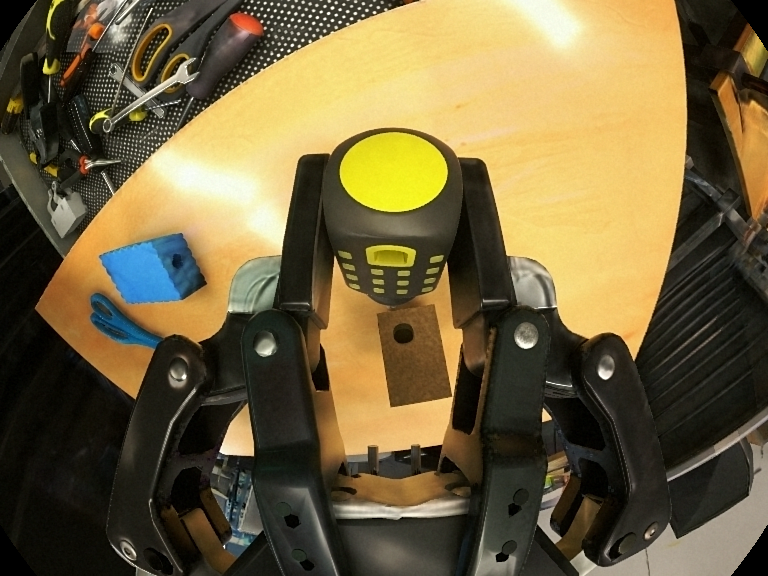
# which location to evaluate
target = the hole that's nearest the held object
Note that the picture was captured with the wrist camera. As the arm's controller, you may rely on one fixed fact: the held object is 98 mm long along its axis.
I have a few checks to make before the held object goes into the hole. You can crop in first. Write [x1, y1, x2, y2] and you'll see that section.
[340, 270, 440, 370]
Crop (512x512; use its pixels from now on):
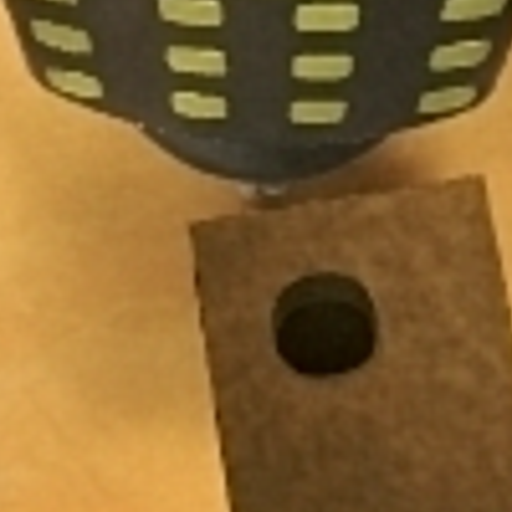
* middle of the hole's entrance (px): (325, 324)
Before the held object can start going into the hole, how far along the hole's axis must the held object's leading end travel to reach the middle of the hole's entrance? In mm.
Unclear when looking along the axis: about 21 to 39 mm. A side view would help.
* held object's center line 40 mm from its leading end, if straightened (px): (232, 10)
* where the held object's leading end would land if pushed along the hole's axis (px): (274, 259)
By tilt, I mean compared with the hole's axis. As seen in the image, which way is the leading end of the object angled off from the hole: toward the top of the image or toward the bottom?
top
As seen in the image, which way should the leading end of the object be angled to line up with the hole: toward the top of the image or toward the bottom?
bottom
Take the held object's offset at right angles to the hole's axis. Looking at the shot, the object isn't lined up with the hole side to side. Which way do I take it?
Right
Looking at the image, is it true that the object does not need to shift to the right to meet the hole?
No
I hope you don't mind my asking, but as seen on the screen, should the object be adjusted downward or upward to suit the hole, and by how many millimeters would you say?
Downward, 7.5 mm
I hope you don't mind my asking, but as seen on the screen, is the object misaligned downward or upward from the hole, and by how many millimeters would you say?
Upward, 7.5 mm
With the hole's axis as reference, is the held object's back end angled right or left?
right
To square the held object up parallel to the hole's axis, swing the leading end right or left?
right
